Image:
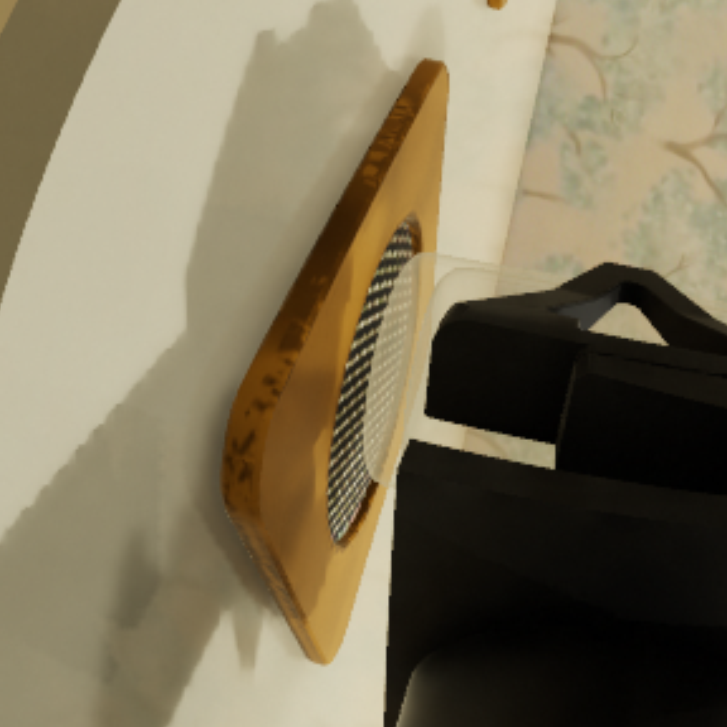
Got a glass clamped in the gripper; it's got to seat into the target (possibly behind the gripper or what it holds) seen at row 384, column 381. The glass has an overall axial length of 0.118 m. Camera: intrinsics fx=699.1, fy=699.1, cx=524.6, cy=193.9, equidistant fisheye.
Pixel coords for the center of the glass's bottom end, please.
(392, 366)
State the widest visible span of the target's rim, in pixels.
332
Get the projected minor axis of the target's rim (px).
62
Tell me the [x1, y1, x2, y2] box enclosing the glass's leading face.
[359, 254, 419, 477]
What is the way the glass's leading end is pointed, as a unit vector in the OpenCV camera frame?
[-0.98, -0.17, 0.04]
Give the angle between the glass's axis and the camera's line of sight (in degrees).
80
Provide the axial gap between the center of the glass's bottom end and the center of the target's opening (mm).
5
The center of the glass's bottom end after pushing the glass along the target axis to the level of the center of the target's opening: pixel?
(372, 361)
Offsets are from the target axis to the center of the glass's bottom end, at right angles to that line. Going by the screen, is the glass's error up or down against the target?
The error is up on the screen.
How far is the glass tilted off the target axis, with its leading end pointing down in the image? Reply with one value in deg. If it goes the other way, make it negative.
1
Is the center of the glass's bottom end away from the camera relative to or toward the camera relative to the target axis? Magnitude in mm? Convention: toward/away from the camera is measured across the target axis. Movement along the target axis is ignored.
Hard to tell from this view: probably between 32 mm toward and 14 mm toward. A closer look or another angle would help.
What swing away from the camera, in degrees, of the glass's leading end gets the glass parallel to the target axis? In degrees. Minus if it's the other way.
-1
